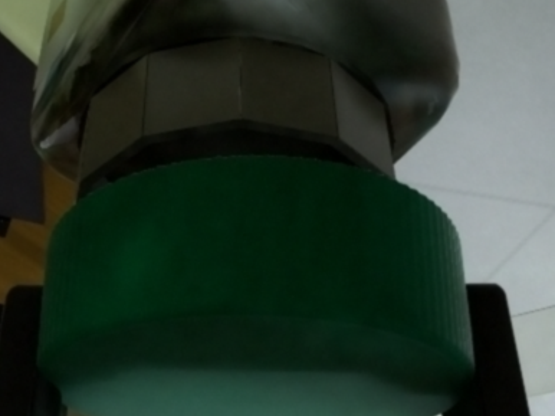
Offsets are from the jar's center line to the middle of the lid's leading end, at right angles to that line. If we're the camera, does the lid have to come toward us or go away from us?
away from us
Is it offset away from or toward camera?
Toward
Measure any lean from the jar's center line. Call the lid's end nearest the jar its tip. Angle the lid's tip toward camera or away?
away
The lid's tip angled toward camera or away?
toward
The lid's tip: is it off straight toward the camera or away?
Toward, by 6°.
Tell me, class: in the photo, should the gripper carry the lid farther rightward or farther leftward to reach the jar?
It should carry it farther leftward.
